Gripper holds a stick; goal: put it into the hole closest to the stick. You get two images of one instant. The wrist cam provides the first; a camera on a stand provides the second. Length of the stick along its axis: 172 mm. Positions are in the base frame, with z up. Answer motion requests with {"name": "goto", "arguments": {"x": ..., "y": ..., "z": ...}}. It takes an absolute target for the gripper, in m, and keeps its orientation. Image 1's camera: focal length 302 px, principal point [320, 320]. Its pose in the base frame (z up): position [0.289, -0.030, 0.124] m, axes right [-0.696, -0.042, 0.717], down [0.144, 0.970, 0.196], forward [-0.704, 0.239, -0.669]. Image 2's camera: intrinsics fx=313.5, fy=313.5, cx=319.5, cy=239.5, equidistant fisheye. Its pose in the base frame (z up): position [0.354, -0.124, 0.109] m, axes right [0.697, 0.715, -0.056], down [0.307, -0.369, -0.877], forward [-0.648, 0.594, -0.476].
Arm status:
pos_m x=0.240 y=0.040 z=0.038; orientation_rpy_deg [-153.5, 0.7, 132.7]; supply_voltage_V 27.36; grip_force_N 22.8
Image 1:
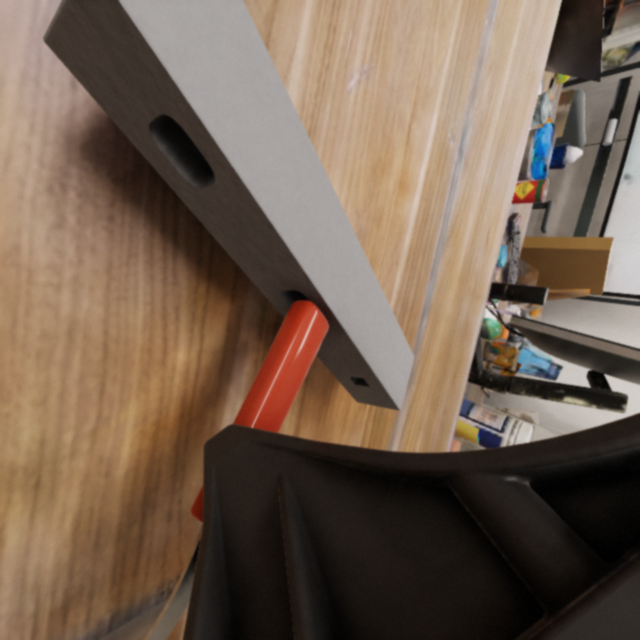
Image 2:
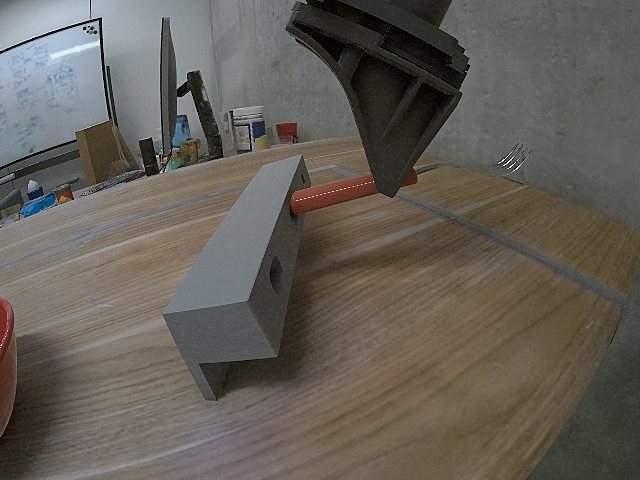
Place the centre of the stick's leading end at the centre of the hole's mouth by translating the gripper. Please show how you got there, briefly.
Now at x=0.240 y=0.040 z=0.038
Move by x=0.003 y=-0.001 z=-0.006
x: 0.240 + 0.003 = 0.243
y: 0.040 - 0.001 = 0.039
z: 0.038 - 0.006 = 0.032
Answer: {"name": "goto", "arguments": {"x": 0.243, "y": 0.039, "z": 0.032}}
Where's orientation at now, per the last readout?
[-153.5, 0.7, 132.7]
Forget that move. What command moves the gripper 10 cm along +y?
{"name": "goto", "arguments": {"x": 0.240, "y": 0.140, "z": 0.038}}
